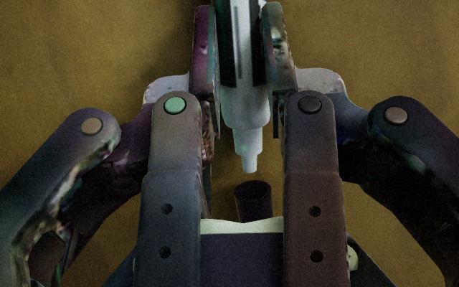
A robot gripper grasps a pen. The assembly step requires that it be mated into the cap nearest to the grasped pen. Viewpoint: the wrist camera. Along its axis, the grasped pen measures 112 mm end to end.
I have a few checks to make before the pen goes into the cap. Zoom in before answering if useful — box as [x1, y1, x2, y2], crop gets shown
[180, 90, 310, 220]
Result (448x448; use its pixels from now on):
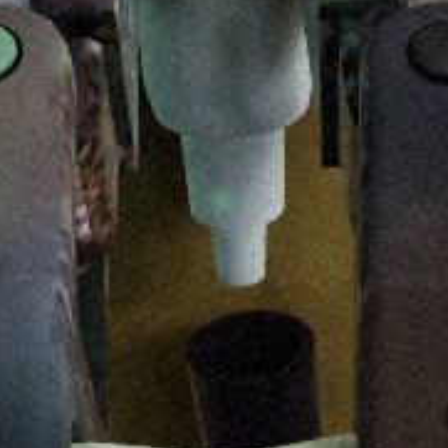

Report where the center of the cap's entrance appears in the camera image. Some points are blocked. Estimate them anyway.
(249, 345)

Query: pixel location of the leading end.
(241, 274)

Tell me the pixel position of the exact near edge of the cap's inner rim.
(254, 376)

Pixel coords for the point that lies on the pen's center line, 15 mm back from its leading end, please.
(233, 150)

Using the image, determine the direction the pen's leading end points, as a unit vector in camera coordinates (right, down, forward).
[0.07, 0.88, 0.48]

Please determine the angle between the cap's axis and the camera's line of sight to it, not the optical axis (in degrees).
56

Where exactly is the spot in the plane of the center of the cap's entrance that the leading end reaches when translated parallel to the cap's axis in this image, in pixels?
(251, 346)

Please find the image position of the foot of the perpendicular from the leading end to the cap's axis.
(239, 273)

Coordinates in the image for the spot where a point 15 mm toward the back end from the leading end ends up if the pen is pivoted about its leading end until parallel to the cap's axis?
(224, 150)
